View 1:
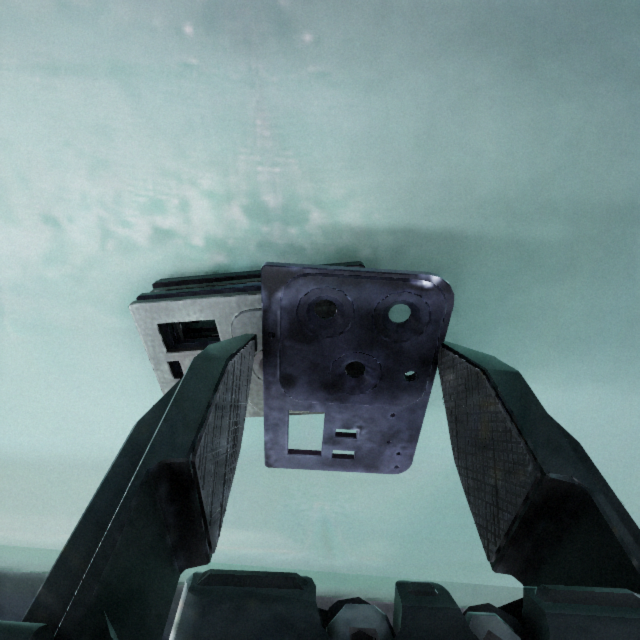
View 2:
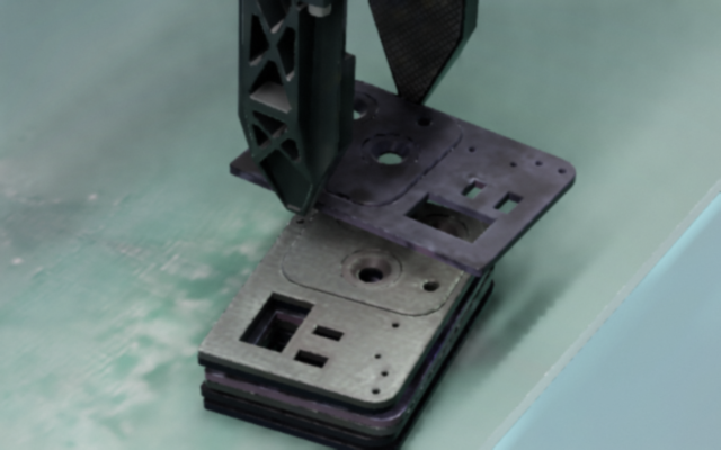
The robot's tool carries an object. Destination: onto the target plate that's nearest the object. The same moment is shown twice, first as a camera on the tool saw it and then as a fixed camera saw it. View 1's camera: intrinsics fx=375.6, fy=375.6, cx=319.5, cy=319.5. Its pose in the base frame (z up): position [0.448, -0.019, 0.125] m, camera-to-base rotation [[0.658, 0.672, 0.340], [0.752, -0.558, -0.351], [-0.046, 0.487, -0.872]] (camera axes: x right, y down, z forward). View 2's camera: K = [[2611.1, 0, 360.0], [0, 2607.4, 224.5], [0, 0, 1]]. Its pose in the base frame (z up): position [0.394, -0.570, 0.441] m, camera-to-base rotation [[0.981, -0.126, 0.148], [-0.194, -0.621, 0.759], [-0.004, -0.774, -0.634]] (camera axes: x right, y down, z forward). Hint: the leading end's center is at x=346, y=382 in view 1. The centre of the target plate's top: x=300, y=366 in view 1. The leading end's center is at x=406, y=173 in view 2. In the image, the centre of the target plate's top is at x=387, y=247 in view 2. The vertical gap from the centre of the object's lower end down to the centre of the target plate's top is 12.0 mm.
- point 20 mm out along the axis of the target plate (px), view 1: x=294, y=407
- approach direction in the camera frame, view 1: [0.05, -0.49, 0.87]
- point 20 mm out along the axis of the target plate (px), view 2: x=387, y=185
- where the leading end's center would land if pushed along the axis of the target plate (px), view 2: x=405, y=210
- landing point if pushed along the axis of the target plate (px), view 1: x=346, y=359
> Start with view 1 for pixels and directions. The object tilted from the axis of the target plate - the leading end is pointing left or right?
left
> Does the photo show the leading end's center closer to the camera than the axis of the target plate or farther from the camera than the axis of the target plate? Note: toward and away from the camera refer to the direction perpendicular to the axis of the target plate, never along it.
closer
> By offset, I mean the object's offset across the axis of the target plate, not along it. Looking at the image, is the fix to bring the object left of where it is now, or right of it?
The fix is to bring it left.
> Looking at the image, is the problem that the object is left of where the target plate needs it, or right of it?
It's right of it.
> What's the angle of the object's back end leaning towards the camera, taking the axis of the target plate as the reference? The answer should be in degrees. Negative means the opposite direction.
0
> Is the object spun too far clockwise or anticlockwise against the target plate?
clockwise
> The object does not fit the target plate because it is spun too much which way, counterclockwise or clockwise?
clockwise
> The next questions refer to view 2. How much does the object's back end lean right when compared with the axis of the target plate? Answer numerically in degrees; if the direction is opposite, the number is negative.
1
